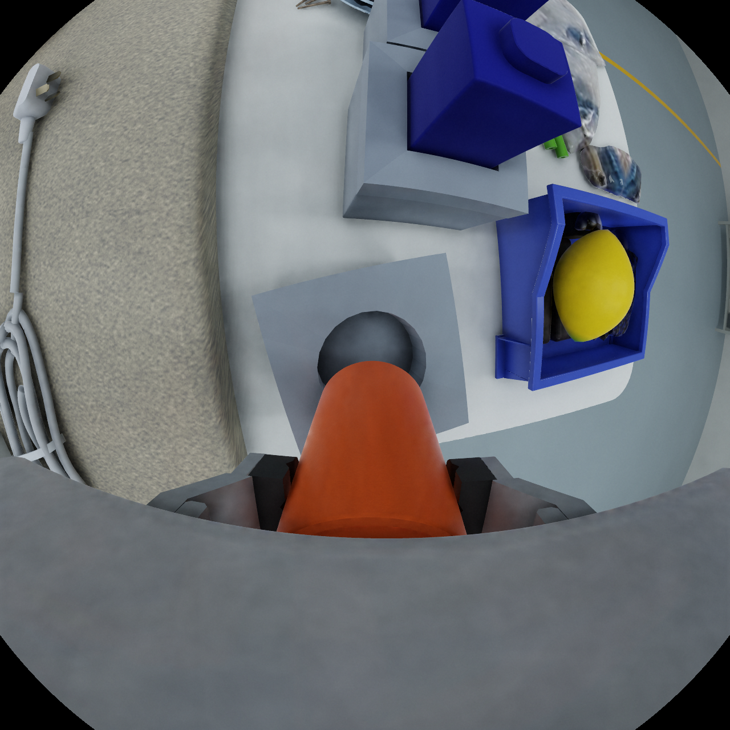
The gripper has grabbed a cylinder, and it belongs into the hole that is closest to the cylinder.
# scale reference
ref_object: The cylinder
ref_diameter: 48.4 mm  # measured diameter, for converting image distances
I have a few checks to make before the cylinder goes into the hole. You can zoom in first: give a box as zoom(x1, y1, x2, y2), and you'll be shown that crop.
zoom(190, 270, 600, 680)
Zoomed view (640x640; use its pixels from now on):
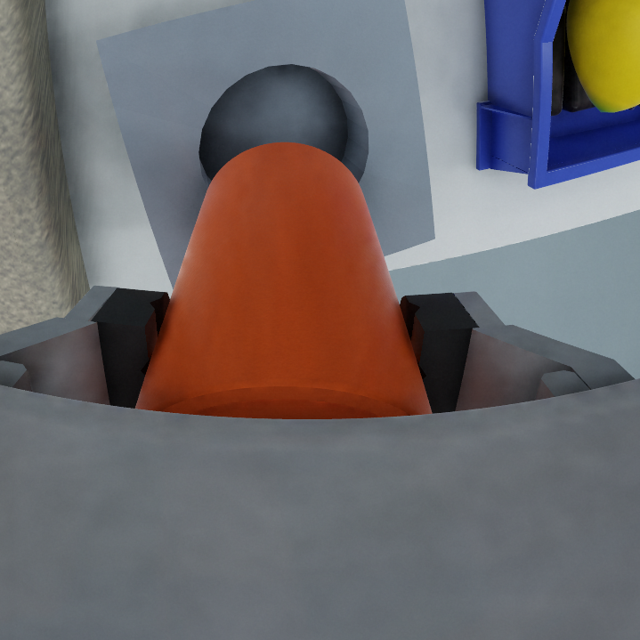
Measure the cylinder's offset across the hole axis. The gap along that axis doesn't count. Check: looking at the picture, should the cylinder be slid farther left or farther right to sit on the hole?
Farther right
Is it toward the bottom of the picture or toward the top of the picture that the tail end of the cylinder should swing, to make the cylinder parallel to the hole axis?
up
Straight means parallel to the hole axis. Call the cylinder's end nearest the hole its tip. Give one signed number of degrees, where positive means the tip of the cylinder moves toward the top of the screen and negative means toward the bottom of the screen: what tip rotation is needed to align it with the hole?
-5
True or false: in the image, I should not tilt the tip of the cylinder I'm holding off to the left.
False
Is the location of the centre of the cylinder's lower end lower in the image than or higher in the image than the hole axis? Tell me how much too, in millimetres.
18.0 mm lower
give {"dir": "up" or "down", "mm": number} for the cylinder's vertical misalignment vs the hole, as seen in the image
{"dir": "down", "mm": 18.0}
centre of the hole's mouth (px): [287, 152]
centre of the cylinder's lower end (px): [284, 218]
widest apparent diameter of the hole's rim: 173 px
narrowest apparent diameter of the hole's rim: 162 px
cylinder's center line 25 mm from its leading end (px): [284, 265]
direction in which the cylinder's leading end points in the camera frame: [0.02, -0.34, 0.94]
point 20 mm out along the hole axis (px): [303, 172]
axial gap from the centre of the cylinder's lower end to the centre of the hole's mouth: 8.3 mm
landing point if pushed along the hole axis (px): [278, 208]
